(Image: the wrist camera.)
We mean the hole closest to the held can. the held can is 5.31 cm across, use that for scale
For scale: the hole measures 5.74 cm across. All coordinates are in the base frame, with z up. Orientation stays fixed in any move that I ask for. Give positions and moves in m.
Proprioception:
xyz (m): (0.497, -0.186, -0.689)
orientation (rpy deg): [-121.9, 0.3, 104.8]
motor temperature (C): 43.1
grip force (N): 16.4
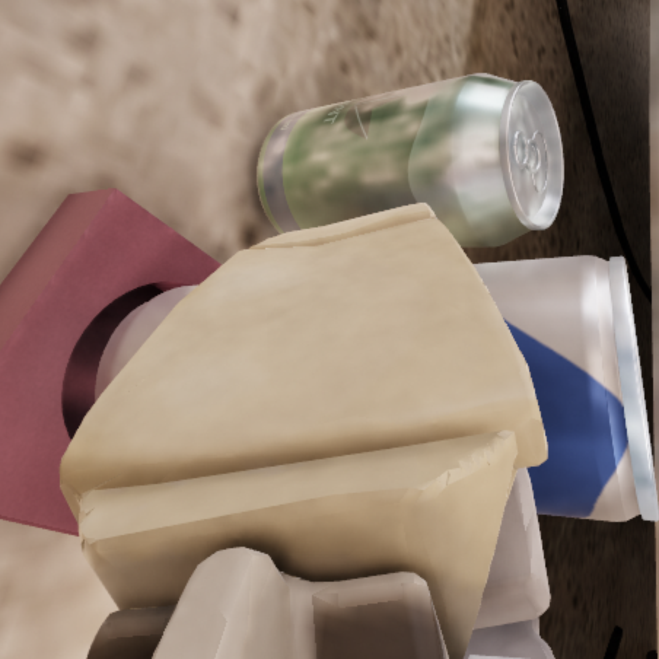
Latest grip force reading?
16.4 N
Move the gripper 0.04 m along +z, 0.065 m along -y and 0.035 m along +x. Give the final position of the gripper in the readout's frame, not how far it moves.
(0.532, -0.251, -0.649)
